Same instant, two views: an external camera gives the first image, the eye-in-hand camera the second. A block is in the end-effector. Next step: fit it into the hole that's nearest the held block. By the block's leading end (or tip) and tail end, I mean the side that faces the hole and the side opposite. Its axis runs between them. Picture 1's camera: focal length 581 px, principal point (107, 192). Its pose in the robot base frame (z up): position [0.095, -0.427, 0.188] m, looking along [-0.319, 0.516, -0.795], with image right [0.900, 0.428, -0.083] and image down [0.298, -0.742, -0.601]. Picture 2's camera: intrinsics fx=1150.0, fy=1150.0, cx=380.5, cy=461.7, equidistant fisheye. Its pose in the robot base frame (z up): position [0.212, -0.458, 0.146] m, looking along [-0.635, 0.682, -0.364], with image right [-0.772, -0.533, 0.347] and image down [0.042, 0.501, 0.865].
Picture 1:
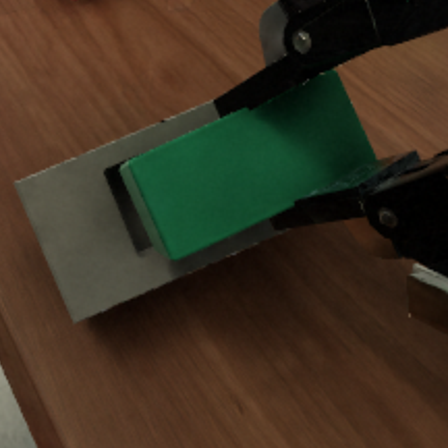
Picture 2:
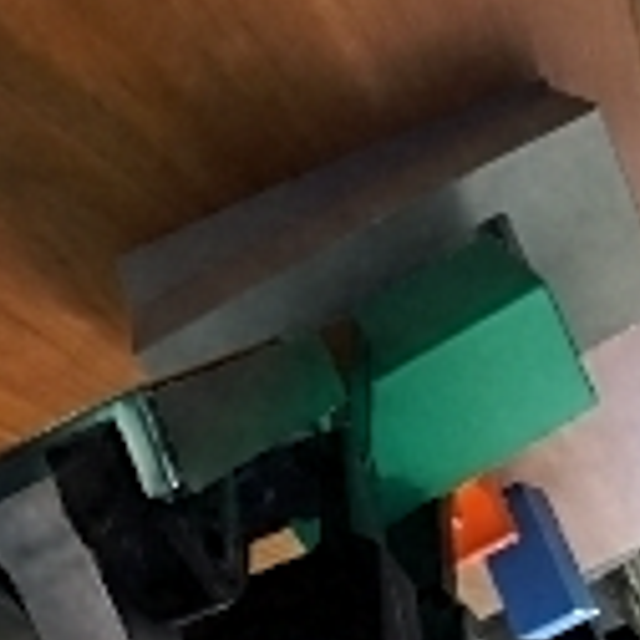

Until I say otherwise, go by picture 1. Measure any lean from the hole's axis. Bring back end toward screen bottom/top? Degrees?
Toward screen bottom, 3°
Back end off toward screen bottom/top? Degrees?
Toward screen top, 3°
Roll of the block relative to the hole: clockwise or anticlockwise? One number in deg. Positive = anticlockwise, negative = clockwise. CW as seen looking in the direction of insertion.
2
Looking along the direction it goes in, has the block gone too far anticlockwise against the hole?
Yes
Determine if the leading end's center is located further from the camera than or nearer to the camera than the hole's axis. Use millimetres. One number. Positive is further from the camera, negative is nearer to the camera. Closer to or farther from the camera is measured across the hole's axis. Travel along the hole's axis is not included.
3.3
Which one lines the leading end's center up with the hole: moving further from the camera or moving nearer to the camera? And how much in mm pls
nearer, 3.3 mm
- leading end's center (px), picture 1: (225, 169)
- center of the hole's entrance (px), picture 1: (211, 176)
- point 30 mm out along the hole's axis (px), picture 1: (242, 177)
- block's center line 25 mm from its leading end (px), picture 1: (250, 164)
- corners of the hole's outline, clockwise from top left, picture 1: (102, 170), (282, 94), (317, 182), (139, 259)
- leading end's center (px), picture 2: (386, 364)
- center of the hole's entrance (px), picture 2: (398, 346)
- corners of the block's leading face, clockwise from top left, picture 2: (218, 387), (490, 229), (544, 345), (289, 493)
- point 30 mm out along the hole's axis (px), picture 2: (439, 404)
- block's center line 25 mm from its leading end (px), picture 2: (423, 421)
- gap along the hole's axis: 3.5 mm
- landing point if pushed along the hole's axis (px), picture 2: (382, 358)
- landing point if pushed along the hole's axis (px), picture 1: (222, 169)
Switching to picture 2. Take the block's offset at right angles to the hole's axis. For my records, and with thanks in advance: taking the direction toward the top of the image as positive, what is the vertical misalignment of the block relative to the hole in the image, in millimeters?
-2.2 mm
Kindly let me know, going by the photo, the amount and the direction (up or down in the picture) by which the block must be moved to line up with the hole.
Up, 2.2 mm
